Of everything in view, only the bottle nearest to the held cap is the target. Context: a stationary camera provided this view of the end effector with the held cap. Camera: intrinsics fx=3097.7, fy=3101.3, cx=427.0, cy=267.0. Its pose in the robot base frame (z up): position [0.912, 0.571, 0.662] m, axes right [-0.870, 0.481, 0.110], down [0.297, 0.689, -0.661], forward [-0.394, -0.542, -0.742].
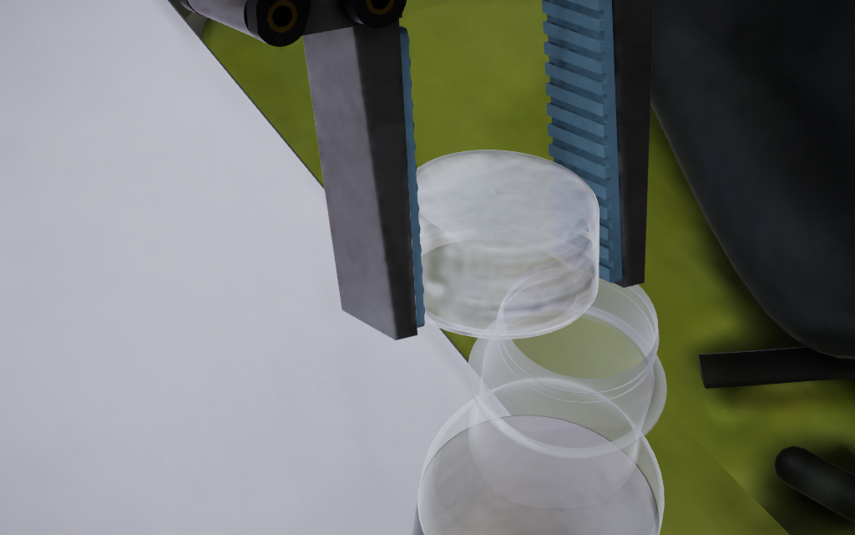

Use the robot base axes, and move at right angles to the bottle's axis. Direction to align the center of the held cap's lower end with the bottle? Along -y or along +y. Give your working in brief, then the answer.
Move right ≈ 18.9 mm, along [-0.78, 0.63, 0.00]
Move farther from the camera ≈ 7.0 mm, along [-0.63, -0.78, 0.00]
y: 18.9 × 0.63 + 7.0 × -0.78 = 6.4 mm
So: +y
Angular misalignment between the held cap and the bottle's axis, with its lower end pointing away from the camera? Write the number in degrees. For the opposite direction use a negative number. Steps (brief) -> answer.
If it were straight, the held cap would be seen about 42° from end-on
It's seen about 58° from end-on
Its top leans 58 - 42 = 16° farther from the camera, so its lower end points closer to the camera
So: -16
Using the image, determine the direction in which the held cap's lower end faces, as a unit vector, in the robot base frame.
[0.09, 0.27, -0.96]
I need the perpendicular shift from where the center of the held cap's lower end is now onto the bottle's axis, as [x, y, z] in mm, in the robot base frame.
[-19.1, 6.5, 0.0]
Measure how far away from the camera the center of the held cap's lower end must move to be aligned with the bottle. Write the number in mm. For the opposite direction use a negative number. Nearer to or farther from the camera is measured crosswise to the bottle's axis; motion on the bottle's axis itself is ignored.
+7.0
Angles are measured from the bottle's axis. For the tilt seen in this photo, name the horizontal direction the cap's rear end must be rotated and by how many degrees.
Right, 6°
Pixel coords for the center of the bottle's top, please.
(578, 327)
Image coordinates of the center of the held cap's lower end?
(492, 283)
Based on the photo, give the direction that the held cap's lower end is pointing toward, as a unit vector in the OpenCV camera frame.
[-0.06, 0.85, 0.53]
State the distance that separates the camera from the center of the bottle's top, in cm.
63.6 cm
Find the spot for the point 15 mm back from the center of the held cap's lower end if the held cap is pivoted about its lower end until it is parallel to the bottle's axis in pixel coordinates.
(501, 233)
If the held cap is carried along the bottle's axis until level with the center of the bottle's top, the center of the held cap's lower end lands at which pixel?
(482, 333)
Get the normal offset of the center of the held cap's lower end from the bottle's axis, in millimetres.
20.2
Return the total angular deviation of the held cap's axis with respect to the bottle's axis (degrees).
17
